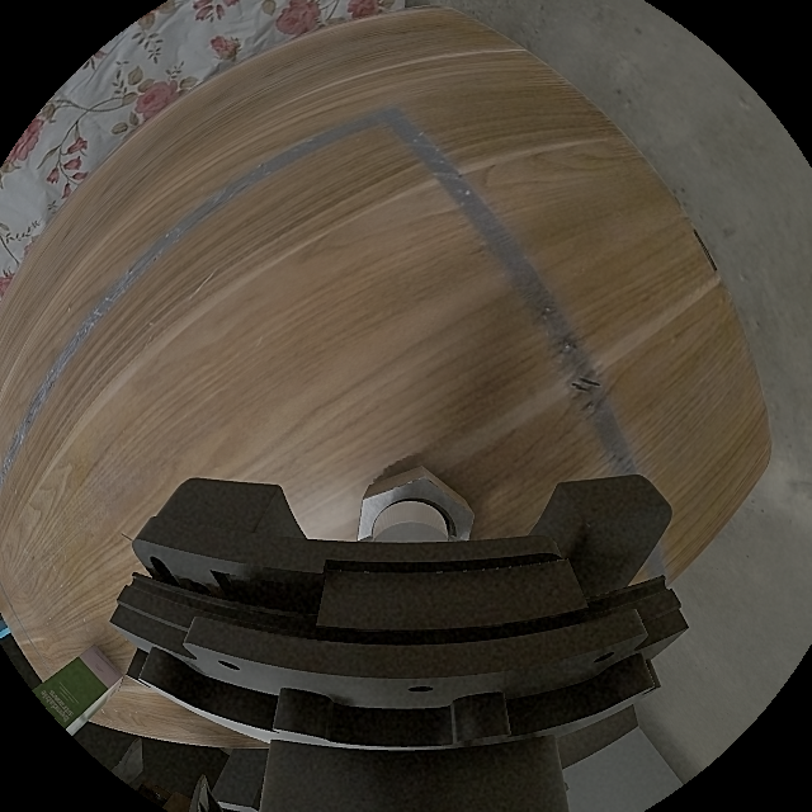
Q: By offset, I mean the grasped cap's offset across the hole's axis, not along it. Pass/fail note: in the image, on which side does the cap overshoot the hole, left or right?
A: Left

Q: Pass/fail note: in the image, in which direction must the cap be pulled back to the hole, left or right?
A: Right

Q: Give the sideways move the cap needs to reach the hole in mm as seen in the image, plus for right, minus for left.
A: +1.8 mm

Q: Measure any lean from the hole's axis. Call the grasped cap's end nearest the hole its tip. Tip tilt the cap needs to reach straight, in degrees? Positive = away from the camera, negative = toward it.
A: +13°

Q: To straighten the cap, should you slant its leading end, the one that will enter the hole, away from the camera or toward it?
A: away

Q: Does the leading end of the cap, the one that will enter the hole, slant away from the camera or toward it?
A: toward

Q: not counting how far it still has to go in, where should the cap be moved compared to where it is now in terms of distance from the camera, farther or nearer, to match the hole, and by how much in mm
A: farther, 5.8 mm

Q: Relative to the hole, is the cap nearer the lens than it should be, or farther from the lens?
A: Nearer

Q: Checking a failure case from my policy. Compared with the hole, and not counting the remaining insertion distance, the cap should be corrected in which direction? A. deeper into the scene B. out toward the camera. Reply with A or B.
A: A
